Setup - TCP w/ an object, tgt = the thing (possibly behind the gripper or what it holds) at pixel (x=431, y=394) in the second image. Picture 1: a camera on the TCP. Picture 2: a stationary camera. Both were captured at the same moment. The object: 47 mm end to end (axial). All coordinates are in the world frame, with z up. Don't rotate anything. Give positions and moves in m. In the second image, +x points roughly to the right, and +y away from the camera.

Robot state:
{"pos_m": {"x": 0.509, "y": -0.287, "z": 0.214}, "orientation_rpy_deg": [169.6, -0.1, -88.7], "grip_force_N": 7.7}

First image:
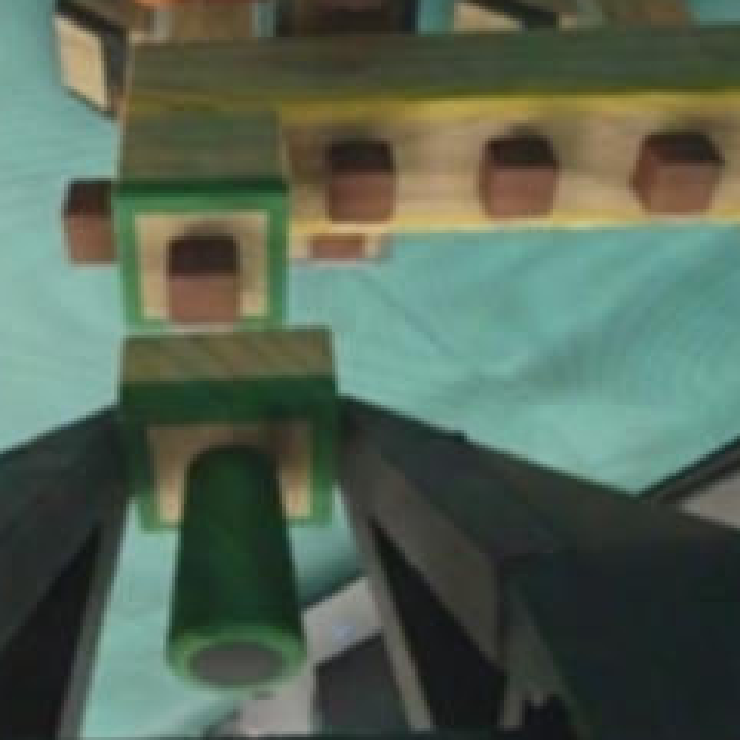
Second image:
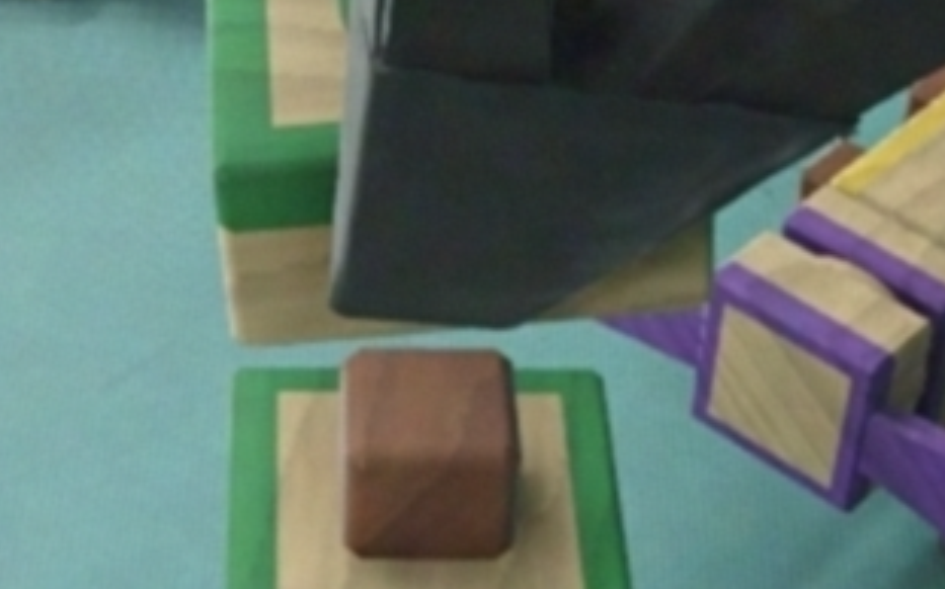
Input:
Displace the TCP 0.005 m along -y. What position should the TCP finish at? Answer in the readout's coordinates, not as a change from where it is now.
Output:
{"x": 0.509, "y": -0.292, "z": 0.214}
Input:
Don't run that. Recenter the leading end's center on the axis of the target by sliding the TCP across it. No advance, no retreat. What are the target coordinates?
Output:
{"x": 0.509, "y": -0.283, "z": 0.214}
